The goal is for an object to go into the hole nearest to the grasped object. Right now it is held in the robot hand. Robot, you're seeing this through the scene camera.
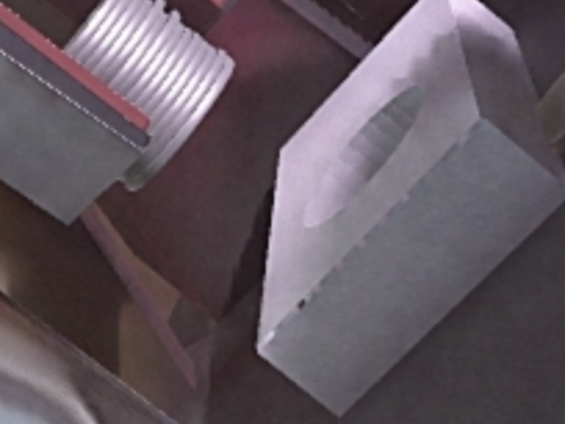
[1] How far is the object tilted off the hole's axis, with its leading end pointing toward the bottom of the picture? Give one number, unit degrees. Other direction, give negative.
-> -1
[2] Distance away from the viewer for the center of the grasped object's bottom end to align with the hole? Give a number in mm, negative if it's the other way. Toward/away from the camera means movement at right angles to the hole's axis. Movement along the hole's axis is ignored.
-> +2
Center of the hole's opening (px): (363, 155)
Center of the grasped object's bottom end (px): (183, 126)
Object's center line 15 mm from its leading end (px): (105, 64)
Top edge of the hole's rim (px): (422, 84)
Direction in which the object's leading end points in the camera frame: [0.79, 0.61, 0.09]
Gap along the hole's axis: 25 mm
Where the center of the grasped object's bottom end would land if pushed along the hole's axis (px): (307, 227)
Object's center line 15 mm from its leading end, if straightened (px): (106, 63)
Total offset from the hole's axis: 14 mm
